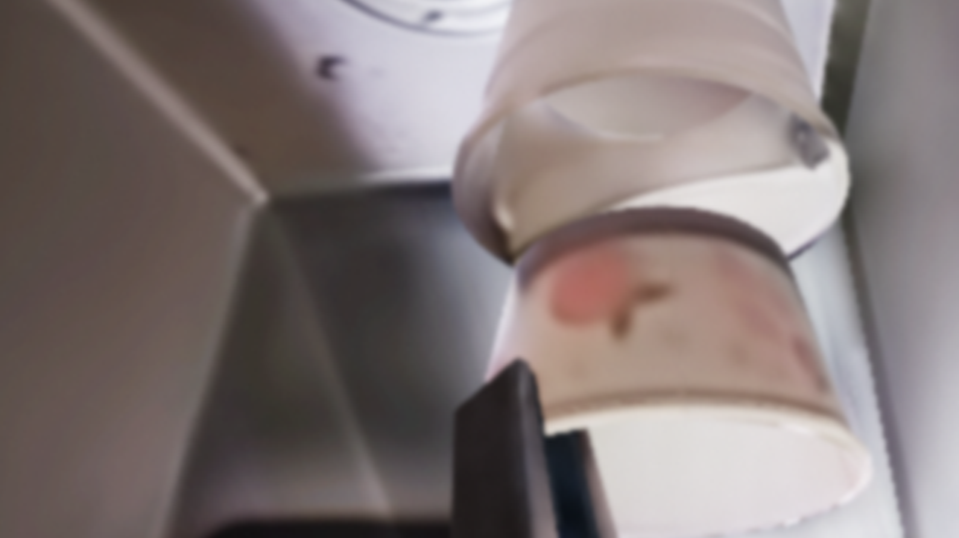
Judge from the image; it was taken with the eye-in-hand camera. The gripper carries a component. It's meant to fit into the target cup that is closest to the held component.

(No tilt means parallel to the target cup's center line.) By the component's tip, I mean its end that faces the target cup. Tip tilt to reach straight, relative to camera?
5° toward the camera.
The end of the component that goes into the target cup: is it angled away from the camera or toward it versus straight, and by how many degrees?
Away from the camera, 5°
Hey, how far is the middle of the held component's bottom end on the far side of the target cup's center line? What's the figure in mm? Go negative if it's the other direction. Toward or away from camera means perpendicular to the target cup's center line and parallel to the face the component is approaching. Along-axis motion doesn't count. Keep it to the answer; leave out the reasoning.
8
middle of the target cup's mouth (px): (648, 209)
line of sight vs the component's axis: 58 degrees
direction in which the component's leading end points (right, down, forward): [-0.02, -0.85, 0.53]
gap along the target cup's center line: 28 mm
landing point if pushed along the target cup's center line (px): (649, 222)
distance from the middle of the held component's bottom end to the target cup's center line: 8 mm
